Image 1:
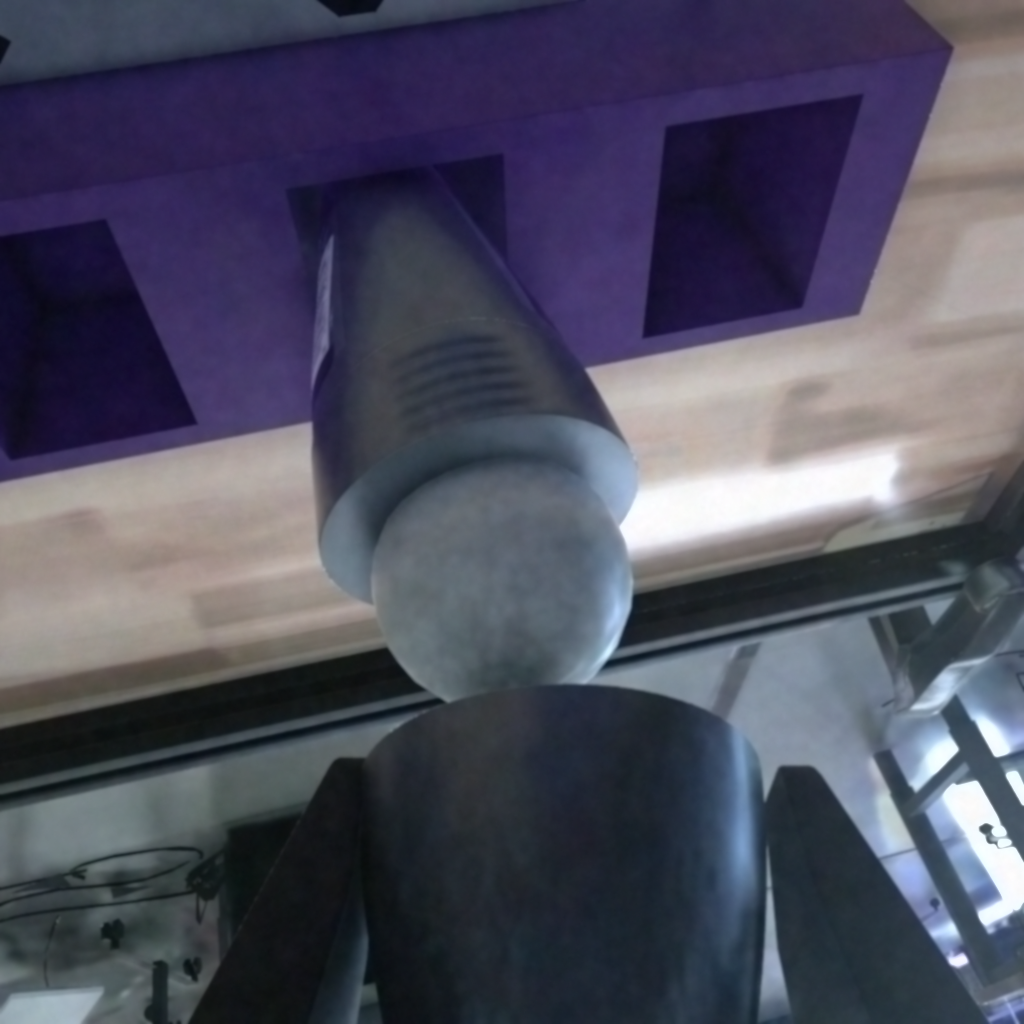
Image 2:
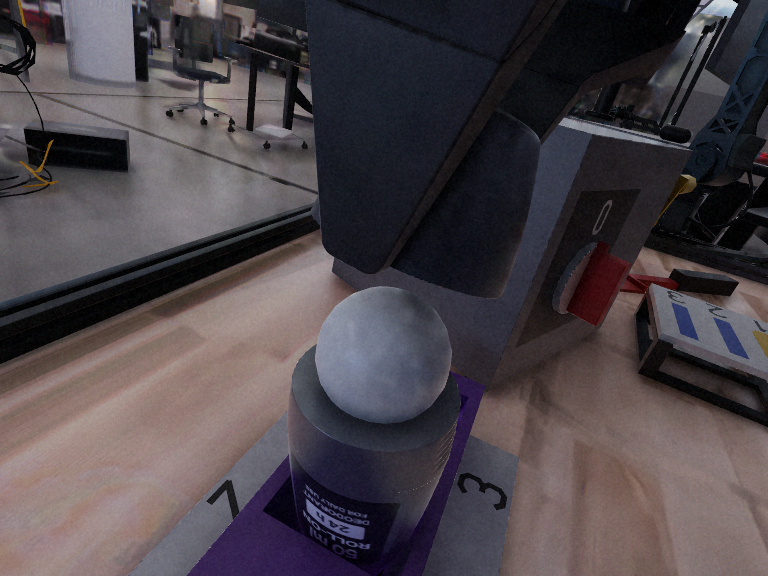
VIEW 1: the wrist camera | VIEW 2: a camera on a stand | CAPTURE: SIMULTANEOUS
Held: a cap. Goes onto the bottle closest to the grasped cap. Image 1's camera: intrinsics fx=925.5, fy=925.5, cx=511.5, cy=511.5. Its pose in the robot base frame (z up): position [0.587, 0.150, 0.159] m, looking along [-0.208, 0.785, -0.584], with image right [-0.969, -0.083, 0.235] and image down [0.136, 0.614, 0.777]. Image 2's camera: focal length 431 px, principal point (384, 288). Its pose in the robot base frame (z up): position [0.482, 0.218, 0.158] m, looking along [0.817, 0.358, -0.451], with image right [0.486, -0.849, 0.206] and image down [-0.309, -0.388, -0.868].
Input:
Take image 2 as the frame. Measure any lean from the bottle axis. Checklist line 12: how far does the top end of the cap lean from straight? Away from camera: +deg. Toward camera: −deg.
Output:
11°
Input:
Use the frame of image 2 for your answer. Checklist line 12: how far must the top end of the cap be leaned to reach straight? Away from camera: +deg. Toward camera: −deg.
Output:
-11°
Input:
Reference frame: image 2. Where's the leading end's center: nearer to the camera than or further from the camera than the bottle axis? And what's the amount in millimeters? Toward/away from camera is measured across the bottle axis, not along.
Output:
Further, 0.3 mm
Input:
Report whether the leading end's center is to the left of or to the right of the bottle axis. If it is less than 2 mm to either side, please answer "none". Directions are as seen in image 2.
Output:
none
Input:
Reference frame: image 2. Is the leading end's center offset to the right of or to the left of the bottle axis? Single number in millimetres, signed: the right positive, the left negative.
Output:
-0.5
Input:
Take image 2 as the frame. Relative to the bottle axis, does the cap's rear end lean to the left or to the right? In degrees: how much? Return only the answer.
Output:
Right, 10°
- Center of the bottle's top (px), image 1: (535, 695)
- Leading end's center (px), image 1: (559, 790)
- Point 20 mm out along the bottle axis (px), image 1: (581, 861)
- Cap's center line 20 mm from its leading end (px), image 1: (566, 980)
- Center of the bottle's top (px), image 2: (397, 296)
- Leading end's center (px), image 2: (407, 250)
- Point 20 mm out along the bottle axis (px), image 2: (418, 215)
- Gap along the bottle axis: 11.7 mm
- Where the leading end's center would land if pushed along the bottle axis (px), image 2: (395, 295)
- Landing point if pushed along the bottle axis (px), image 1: (533, 698)
